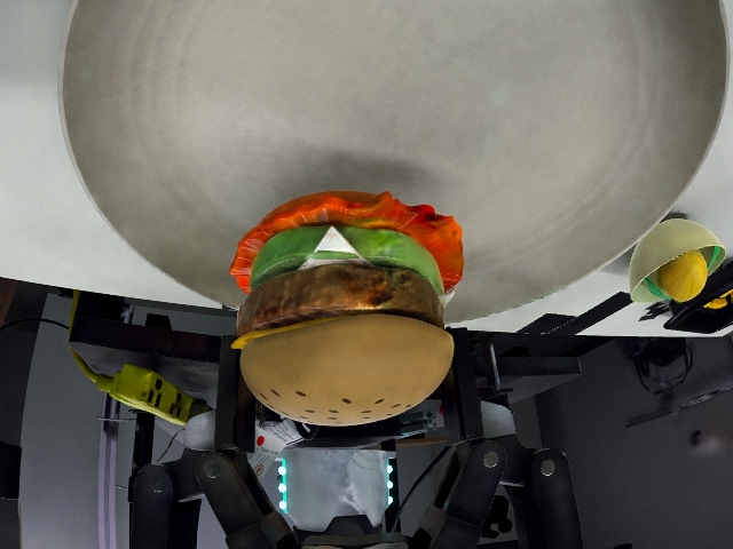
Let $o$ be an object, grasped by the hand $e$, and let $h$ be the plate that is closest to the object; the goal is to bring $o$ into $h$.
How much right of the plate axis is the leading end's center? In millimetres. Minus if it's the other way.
-29

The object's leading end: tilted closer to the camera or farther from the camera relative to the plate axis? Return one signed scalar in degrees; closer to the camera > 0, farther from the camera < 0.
-1

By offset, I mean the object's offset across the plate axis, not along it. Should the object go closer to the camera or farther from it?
Closer

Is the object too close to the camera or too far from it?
Too far

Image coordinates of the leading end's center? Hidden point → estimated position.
(344, 249)

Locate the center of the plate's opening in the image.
(419, 201)

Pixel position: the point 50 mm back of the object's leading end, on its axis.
(349, 379)

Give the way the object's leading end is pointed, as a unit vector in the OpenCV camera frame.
[-0.05, -0.86, 0.51]

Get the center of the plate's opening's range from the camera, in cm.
13.5 cm

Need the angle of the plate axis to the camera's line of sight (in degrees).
50 degrees

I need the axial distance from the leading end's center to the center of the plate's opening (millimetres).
7 mm

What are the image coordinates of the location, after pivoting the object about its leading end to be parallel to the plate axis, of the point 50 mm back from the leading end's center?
(348, 380)

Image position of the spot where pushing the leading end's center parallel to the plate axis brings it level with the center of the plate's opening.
(344, 233)
